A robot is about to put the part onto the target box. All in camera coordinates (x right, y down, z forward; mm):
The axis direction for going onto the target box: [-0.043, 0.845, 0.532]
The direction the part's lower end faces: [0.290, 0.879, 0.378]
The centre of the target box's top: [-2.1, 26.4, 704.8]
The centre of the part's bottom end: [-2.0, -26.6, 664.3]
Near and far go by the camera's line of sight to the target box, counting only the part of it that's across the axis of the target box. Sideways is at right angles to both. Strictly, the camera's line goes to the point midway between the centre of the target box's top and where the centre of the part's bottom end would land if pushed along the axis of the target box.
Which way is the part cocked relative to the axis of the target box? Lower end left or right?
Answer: right
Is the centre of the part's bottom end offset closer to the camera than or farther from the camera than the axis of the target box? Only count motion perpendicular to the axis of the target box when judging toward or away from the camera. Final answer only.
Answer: closer
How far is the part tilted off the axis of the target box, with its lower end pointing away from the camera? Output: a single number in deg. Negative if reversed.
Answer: -9
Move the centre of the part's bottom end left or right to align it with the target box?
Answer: right
